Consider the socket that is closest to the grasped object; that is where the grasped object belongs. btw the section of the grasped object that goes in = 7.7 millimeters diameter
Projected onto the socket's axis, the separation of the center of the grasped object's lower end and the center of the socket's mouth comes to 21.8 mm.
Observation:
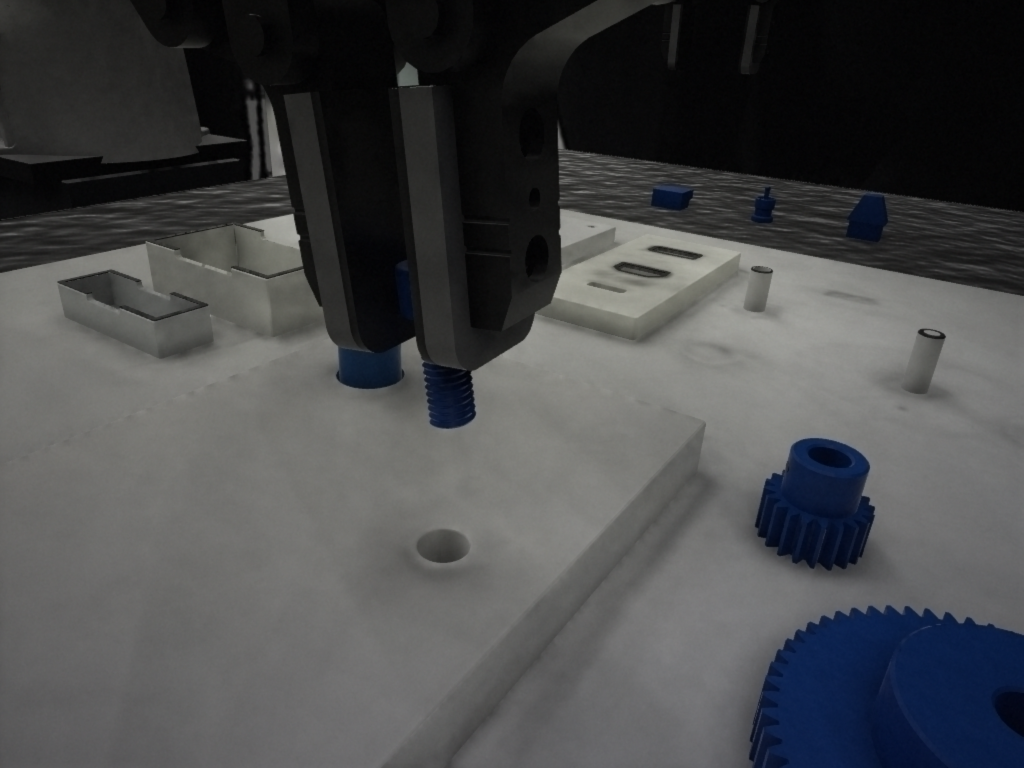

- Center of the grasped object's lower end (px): x=453, y=419
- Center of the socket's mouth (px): x=443, y=544
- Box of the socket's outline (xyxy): [417, 528, 469, 561]
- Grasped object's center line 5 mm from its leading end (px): x=449, y=391
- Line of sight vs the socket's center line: 52°
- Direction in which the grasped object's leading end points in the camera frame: [0.08, 0.93, 0.37]
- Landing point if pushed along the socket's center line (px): x=451, y=527
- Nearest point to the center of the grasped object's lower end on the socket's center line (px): x=444, y=434
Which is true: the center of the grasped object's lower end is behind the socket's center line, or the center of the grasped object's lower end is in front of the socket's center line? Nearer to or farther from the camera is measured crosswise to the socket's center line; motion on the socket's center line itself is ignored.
Behind
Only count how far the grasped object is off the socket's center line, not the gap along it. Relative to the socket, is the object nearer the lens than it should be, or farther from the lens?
Farther
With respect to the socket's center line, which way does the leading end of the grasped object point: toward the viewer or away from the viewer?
Toward
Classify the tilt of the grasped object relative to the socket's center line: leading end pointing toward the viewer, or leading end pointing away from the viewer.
Toward
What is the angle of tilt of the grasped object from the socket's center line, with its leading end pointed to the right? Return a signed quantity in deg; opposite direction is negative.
7
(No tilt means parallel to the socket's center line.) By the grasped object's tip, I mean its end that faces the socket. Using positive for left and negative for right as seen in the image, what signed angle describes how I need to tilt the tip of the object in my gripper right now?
7°
